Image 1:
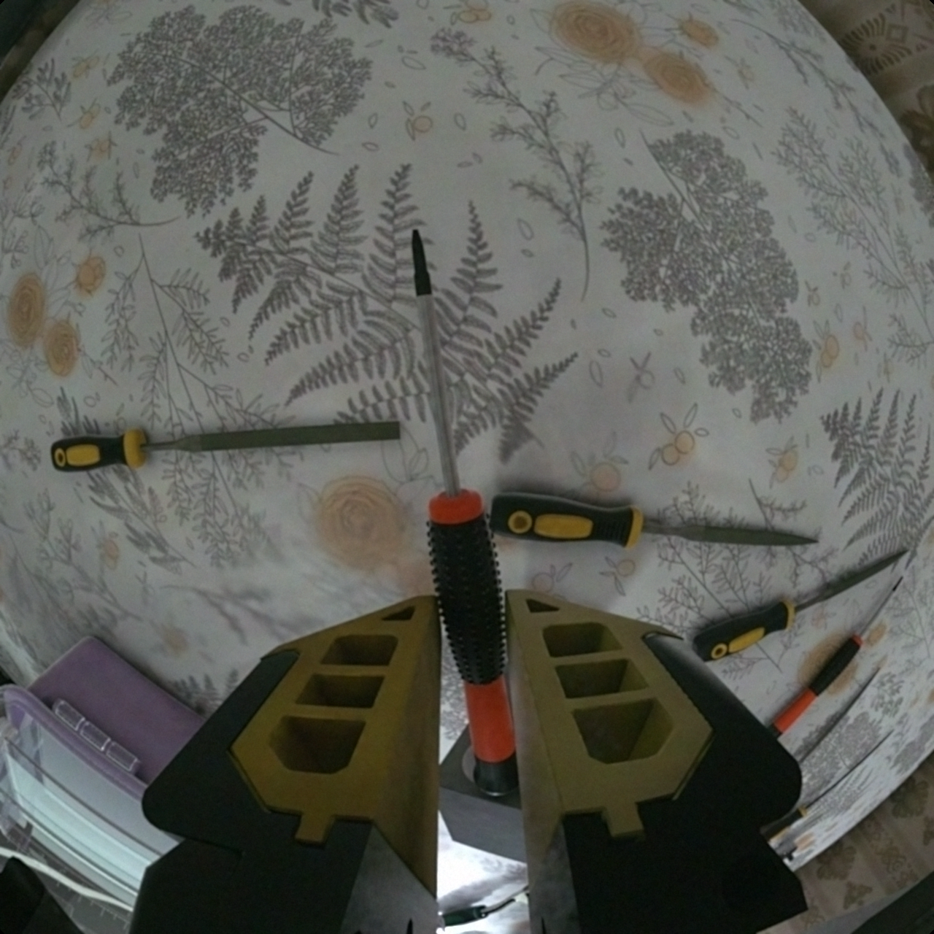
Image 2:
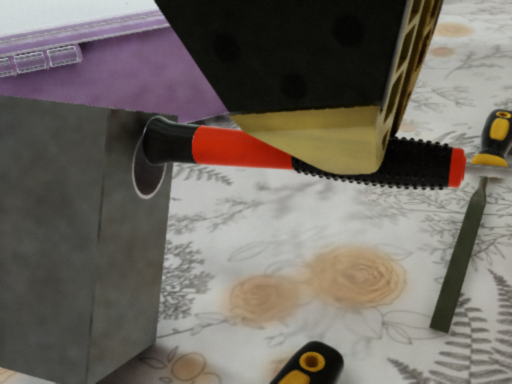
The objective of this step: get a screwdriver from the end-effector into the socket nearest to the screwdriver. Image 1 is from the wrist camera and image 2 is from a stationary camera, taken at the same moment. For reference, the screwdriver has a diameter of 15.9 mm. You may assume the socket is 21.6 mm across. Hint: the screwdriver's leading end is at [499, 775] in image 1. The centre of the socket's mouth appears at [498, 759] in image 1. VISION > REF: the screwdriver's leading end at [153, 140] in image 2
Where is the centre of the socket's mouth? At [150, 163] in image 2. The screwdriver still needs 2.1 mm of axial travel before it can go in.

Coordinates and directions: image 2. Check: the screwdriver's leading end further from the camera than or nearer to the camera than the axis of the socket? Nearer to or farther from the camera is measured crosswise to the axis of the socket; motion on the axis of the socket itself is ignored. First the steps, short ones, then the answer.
Image 2: leading end at [153, 140], socket at [150, 163]
Image 1: leading end at [499, 775], socket at [498, 759]
Let g be the gap along the axis, d the offset away from image 2's camera, and s the offset downward in image 2
s ≈ -7.3 mm
In image 2 it looks -0.2 mm out along the axis: 0.89 g + 0.46 d + 0.01 s = -0.2
In image 1 it looks -1.0 mm across the axis (right is positive): -0.8 d + 0.61 s = -1.0
Solving: g = 2.1 mm, d = -4.3 mm
=> nearer
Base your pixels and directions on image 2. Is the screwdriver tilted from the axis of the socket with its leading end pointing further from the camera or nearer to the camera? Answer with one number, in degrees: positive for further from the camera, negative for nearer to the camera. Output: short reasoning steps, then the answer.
If it were straight, the screwdriver would be seen about 63° from end-on
It's seen about 59° from end-on
Its rear end leans 63 - 59 = 4° nearer to the camera, so its leading end points further from the camera
=> 4
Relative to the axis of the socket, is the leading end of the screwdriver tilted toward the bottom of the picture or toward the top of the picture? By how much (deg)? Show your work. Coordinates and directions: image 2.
Leading end at [153, 140]
50 mm back along its center line: [302, 154]
If it were straight, that would be at [304, 160]
The difference has a component of 5.9 px toward the top of the picture
At about 3.41 px/mm, that's 5.9 / 3.41 = 1.7 mm
Its rear end leans asin(1.7 / 50) = 2° that way, so its leading end points toward the bottom of the picture
=> down, 2 degrees
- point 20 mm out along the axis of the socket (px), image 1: [490, 720]
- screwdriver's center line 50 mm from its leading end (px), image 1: [480, 666]
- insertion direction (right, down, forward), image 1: [0.17, 0.95, 0.25]
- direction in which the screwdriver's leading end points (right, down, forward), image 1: [0.13, 0.94, 0.31]
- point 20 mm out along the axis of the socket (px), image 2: [206, 171]
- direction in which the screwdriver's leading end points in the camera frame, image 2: [-0.93, -0.11, 0.35]
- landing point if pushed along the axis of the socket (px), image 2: [147, 139]
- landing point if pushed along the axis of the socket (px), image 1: [500, 779]
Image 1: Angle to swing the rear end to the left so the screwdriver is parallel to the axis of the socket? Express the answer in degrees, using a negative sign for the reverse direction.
2
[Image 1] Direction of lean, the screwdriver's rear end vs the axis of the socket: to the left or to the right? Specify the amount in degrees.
right, 2 degrees
